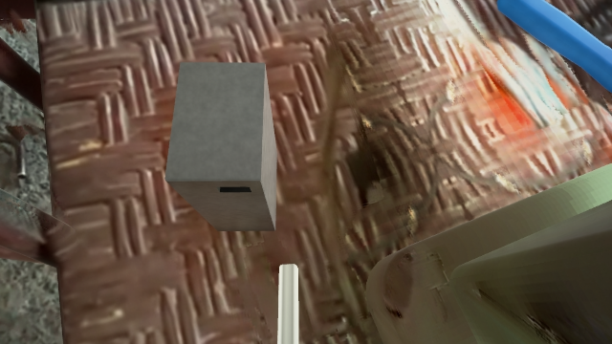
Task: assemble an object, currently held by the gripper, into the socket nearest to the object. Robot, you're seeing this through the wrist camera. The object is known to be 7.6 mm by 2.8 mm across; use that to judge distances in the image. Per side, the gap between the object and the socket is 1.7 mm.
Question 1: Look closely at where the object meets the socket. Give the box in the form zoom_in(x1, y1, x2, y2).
zoom_in(180, 104, 420, 344)
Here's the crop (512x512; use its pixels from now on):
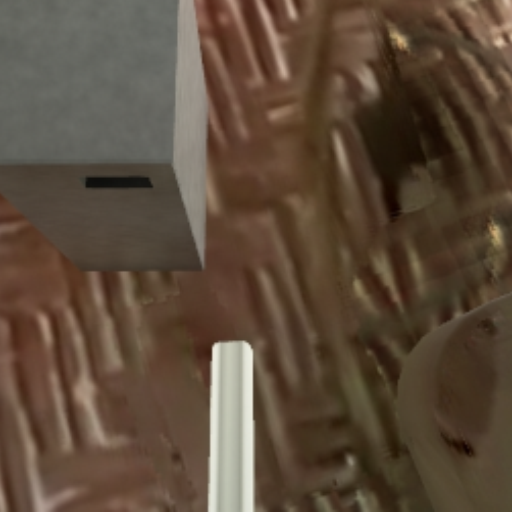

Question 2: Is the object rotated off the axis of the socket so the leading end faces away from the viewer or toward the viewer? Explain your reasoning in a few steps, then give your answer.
If it were straight, the object would be seen about 84° from end-on
It's seen about 75° from end-on
Its back end leans 84 - 75 = 9° toward the viewer, so its leading end points away from the viewer
=> Away

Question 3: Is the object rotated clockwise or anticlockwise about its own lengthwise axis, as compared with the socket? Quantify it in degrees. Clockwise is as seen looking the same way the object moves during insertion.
Anticlockwise, 9°

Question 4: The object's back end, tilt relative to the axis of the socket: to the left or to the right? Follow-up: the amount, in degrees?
Left, 1°

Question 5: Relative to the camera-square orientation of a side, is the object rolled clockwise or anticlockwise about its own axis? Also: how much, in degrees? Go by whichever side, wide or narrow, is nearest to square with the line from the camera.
Anticlockwise, 10°

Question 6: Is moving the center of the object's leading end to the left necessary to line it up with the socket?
Yes

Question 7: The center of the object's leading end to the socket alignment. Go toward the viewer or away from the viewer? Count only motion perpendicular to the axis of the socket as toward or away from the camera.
Away
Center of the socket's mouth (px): x=116, y=182
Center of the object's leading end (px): x=232, y=344
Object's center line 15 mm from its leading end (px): x=231, y=454
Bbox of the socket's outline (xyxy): [77, 176, 153, 188]
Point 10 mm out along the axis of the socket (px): x=112, y=244
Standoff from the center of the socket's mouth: 25.3 mm
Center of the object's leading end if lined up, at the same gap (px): x=106, y=346
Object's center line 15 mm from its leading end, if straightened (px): x=232, y=455
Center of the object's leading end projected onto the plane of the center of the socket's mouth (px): x=233, y=178
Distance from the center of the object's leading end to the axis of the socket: 18.7 mm
